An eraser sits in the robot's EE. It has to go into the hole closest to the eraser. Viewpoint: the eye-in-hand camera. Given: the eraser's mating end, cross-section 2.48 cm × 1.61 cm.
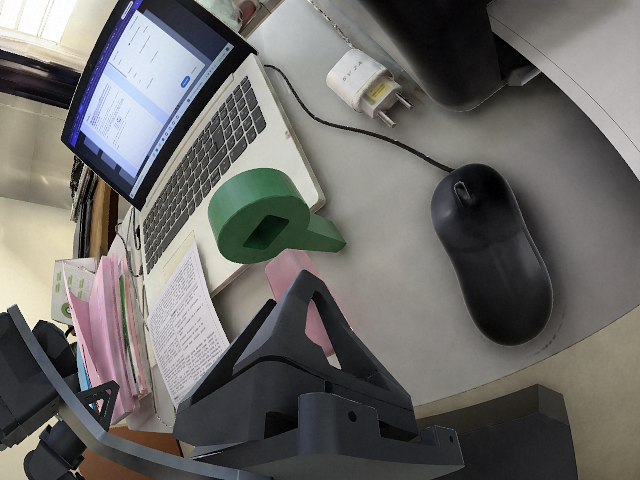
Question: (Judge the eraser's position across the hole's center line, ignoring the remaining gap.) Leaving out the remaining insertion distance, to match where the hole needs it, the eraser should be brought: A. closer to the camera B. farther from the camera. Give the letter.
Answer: A

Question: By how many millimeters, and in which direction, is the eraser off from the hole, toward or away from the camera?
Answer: 6 mm away from the camera

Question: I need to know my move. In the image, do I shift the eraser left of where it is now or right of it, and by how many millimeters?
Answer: Left of it, 2 mm

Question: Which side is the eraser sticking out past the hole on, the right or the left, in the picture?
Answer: right

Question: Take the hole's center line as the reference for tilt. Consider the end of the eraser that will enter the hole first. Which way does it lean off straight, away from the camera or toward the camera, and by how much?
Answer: Toward the camera, 4.6°

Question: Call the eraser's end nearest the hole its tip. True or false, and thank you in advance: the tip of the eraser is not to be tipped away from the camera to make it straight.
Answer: False

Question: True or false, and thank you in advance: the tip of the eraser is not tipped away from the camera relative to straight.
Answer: True
